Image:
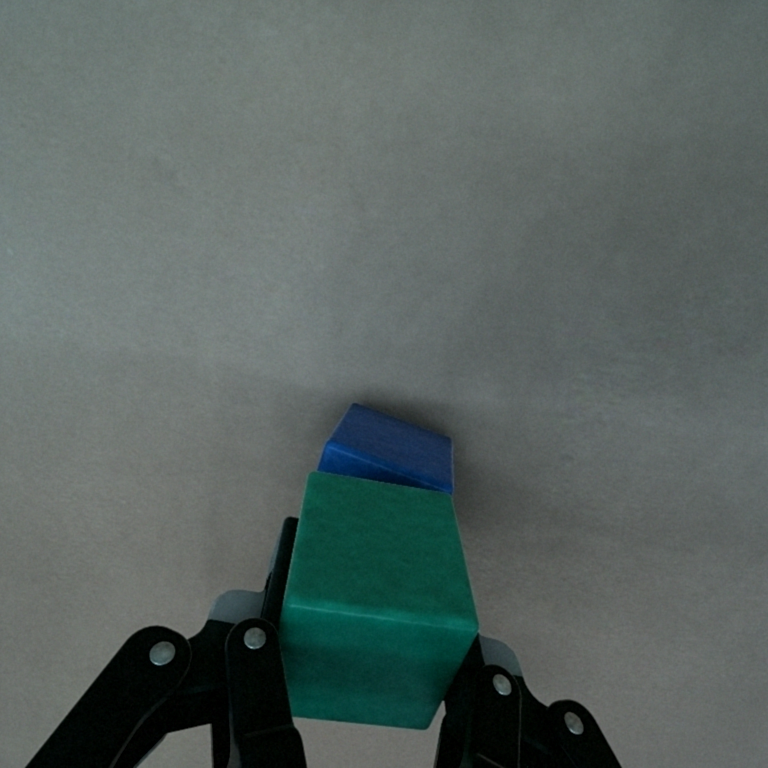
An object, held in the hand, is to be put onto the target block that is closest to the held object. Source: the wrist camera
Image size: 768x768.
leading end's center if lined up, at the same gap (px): [365, 533]

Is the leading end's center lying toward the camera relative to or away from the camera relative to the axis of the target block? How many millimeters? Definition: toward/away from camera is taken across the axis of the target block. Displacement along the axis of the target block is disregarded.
0.5 mm toward
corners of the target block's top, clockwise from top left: [326, 441], [454, 489], [410, 592], [291, 547]

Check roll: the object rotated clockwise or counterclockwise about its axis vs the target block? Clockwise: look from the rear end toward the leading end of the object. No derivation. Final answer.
counterclockwise
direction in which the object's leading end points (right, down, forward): [-0.02, -0.47, 0.88]

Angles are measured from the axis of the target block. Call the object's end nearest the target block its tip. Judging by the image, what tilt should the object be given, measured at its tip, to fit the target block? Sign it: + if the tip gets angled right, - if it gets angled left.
11.4°
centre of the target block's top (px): [369, 519]
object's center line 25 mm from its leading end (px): [366, 592]

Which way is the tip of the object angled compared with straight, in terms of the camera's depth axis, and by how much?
Toward the camera, 10.6°

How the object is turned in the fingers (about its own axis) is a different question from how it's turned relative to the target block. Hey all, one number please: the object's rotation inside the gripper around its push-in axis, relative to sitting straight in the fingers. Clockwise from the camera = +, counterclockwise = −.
-6.3°

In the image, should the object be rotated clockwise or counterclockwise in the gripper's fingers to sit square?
clockwise
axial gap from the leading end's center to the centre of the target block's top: 9.1 mm
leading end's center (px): [366, 532]
